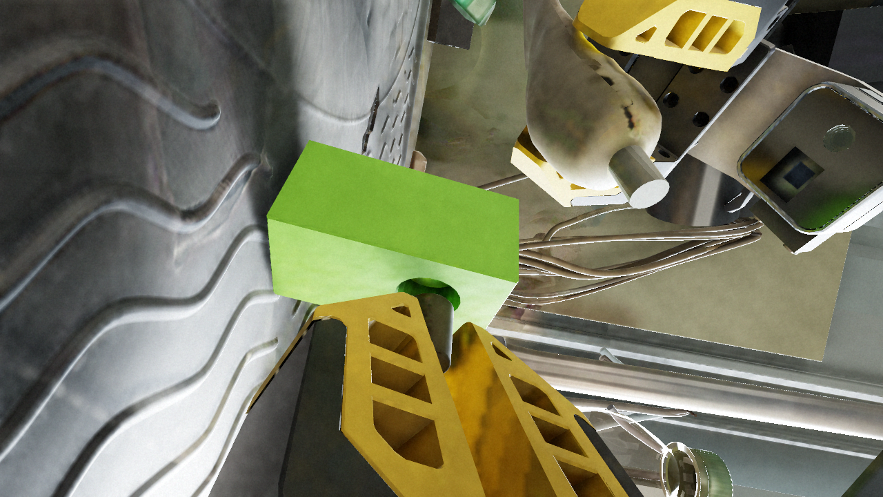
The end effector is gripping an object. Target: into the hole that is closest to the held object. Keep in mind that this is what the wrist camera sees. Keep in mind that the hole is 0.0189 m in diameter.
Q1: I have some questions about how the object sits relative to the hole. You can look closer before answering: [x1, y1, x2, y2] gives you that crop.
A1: [380, 220, 500, 340]
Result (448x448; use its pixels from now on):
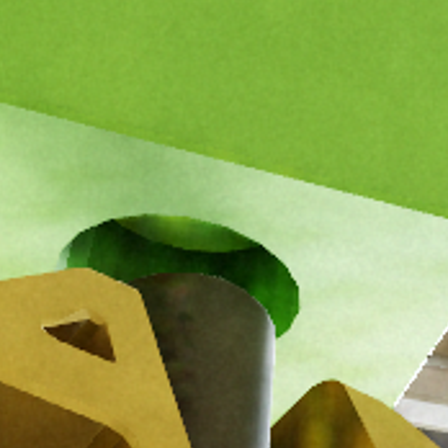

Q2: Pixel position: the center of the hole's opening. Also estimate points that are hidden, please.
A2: [177, 290]

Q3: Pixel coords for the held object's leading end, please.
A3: [182, 332]

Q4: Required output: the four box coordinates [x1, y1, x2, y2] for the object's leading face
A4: [89, 268, 275, 391]

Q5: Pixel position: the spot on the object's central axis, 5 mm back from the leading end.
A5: [179, 384]

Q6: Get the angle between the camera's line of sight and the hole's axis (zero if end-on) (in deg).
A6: 56°

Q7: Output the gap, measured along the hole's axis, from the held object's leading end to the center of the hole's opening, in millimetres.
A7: 4 mm

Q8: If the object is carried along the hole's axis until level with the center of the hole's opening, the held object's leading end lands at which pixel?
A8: [190, 288]

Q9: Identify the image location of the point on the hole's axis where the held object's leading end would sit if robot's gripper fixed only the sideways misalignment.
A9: [169, 334]

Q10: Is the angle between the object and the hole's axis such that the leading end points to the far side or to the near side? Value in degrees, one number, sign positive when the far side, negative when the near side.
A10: 9

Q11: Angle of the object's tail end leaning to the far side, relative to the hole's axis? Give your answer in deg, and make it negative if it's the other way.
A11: -9

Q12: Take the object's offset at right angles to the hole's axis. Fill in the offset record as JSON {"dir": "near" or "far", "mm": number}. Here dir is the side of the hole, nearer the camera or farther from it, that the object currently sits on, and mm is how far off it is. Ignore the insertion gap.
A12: {"dir": "near", "mm": 1}

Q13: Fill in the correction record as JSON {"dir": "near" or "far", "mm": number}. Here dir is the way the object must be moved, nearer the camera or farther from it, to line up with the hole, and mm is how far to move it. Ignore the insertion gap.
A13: {"dir": "far", "mm": 1}

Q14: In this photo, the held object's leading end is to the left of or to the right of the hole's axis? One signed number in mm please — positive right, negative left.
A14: 1

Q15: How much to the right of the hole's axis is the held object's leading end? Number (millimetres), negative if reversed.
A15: 1

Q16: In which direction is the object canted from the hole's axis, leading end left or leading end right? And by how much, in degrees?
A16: left, 4°

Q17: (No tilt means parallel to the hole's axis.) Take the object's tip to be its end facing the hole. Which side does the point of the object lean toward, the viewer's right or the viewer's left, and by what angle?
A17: The viewer's left, 4°

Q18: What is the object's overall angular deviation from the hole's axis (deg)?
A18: 10°
